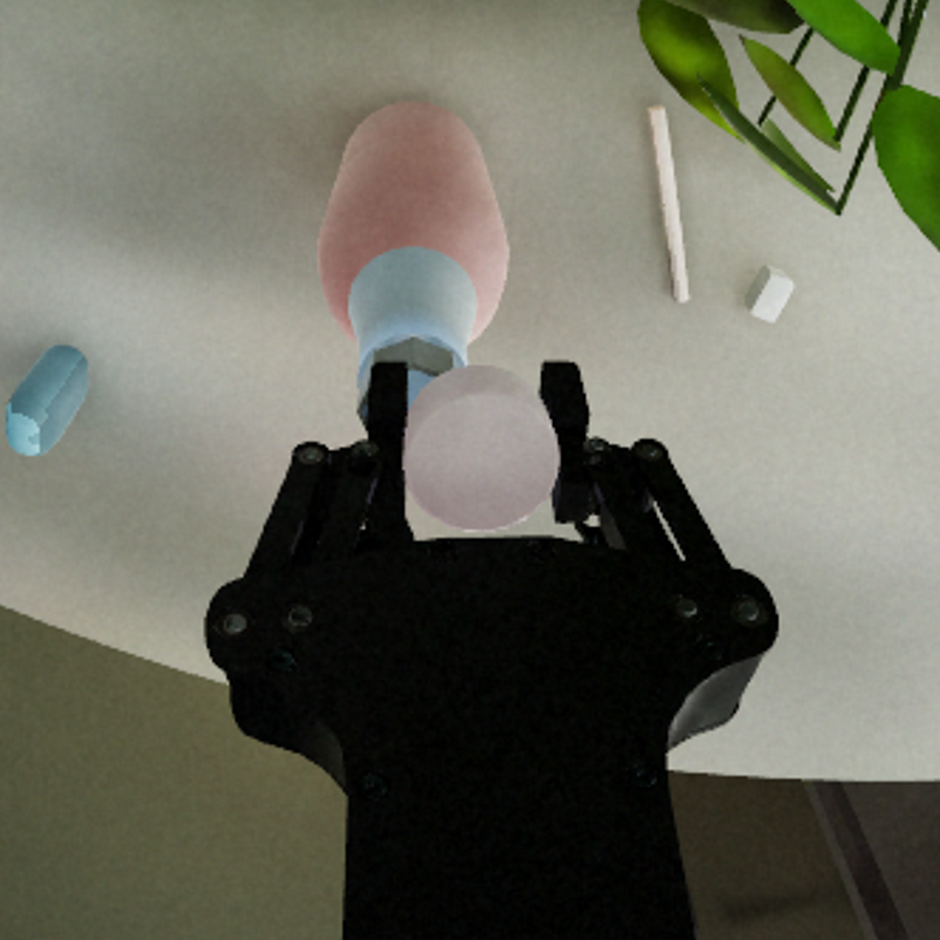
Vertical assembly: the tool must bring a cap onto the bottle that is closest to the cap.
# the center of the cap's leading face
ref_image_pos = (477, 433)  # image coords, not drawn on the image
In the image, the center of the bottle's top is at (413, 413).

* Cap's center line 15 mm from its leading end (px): (481, 463)
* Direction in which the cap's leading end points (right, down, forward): [-0.04, -0.18, 0.98]
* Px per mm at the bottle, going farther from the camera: 3.9
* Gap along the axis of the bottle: 1.2 cm
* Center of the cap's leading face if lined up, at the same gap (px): (413, 442)
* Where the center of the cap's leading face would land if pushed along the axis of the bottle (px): (473, 404)
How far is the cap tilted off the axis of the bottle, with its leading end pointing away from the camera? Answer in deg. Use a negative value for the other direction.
11
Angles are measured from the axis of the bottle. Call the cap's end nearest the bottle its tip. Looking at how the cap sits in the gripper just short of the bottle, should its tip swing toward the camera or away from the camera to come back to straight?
Its tip should swing 11° toward the camera.
